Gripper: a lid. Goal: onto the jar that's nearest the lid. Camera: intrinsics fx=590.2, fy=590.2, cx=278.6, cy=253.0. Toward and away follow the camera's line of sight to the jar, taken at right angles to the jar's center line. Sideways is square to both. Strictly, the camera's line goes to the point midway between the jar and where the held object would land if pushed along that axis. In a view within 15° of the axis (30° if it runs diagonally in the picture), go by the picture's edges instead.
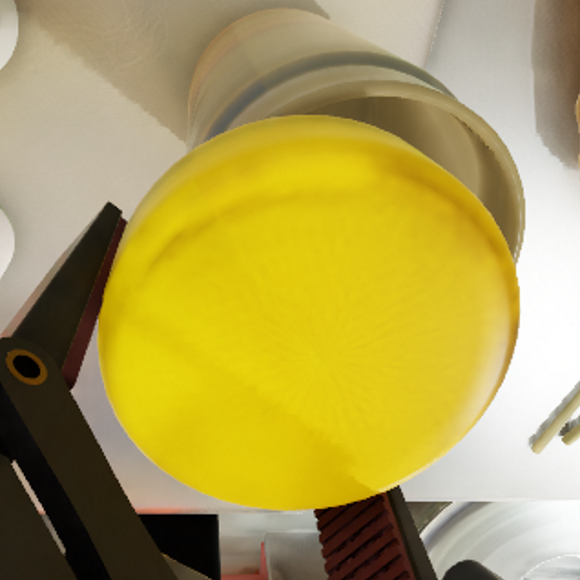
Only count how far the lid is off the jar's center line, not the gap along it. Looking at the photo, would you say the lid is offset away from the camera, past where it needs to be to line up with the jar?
Yes
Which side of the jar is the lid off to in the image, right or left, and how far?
Left, 19.6 mm
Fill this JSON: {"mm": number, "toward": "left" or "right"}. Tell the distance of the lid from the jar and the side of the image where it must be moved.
{"mm": 19.6, "toward": "right"}
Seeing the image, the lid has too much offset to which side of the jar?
The left
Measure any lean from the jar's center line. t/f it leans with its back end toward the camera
true
